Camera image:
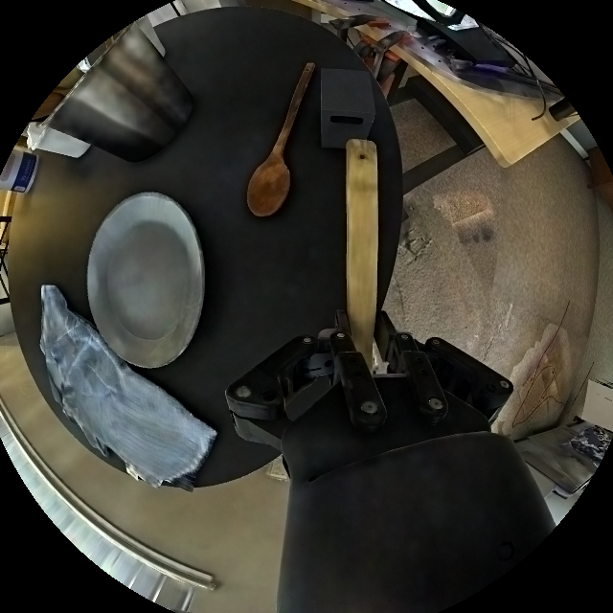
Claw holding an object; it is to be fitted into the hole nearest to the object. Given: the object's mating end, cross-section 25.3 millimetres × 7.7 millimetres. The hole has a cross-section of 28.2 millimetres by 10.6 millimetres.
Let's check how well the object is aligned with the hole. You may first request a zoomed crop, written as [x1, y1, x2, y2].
[290, 70, 470, 250]
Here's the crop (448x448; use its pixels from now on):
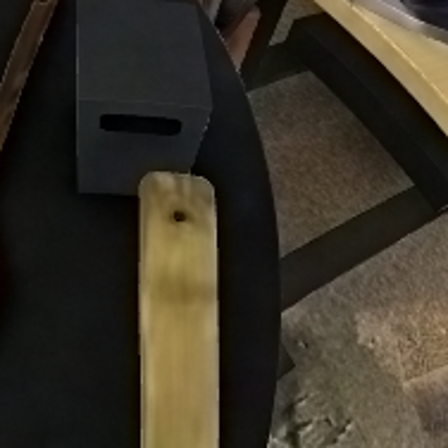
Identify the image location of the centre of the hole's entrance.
[140, 124]
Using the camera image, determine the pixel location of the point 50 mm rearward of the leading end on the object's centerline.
[182, 305]
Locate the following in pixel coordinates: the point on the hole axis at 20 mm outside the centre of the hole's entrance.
[143, 169]
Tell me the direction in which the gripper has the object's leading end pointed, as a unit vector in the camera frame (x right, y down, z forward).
[0.04, -1.00, -0.07]
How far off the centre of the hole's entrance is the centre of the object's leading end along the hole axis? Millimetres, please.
20 mm
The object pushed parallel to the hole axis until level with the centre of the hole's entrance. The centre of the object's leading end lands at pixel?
[172, 132]
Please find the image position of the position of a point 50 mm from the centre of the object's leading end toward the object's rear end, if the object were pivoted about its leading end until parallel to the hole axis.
[183, 309]
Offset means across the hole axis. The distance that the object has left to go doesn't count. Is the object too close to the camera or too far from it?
Too far
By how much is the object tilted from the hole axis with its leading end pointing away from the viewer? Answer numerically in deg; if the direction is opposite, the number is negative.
+4
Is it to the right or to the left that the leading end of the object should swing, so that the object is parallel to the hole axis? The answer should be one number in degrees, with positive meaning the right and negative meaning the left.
0
